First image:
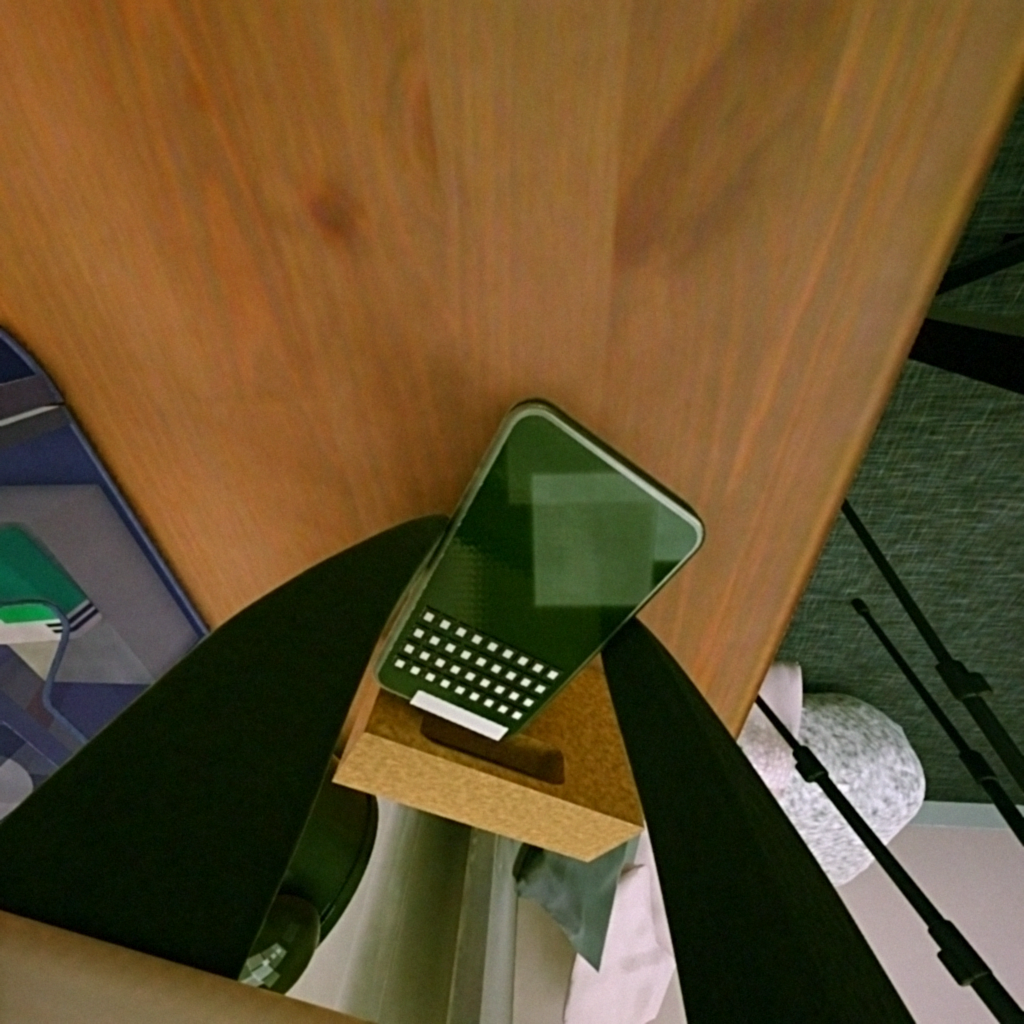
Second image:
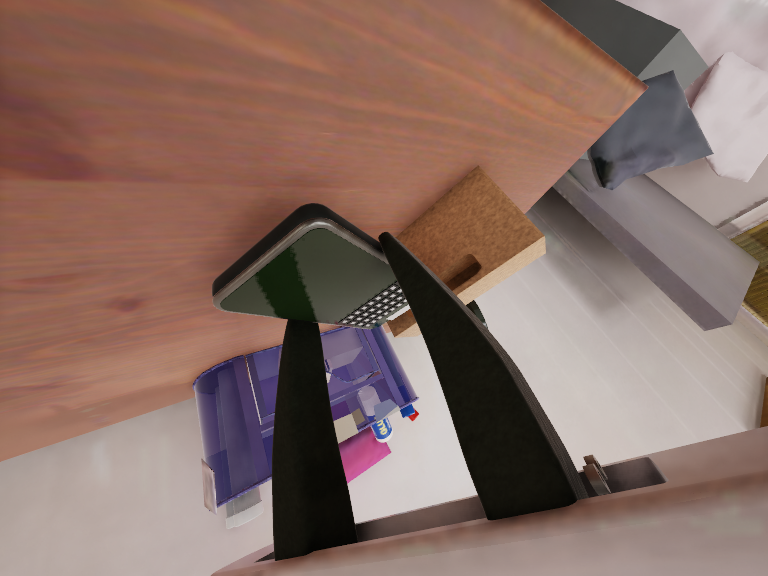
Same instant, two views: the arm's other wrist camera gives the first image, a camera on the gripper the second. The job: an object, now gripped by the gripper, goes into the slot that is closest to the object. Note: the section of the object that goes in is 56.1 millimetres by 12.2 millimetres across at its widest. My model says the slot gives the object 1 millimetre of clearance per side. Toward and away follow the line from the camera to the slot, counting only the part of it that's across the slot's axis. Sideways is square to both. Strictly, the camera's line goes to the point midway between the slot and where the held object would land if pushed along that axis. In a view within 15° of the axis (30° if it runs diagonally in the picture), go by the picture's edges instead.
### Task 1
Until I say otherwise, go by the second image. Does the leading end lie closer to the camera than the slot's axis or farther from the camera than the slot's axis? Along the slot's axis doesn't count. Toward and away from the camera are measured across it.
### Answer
farther
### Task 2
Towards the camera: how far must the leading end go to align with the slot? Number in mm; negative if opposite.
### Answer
+18.4
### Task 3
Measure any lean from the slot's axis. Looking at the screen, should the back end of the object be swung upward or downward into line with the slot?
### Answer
downward
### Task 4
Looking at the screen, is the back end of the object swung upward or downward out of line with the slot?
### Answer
upward
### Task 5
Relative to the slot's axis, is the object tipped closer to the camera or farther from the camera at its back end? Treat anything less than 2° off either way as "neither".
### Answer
farther
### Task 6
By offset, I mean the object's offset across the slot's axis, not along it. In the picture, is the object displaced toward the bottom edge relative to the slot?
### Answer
Yes
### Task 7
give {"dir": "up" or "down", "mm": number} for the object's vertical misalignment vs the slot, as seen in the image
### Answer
{"dir": "down", "mm": 17.2}
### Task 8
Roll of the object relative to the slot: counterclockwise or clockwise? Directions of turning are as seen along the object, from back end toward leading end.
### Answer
clockwise
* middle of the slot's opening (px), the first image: [496, 744]
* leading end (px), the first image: [444, 703]
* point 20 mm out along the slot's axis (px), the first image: [523, 717]
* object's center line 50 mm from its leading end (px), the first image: [512, 604]
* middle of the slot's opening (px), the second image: [439, 287]
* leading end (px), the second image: [402, 304]
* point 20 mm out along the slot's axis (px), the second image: [427, 282]
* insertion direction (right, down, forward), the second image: [0.54, 0.13, 0.83]
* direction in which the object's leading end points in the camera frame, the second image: [0.58, 0.21, 0.78]
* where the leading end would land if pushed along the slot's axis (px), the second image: [408, 305]
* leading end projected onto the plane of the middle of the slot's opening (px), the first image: [434, 716]
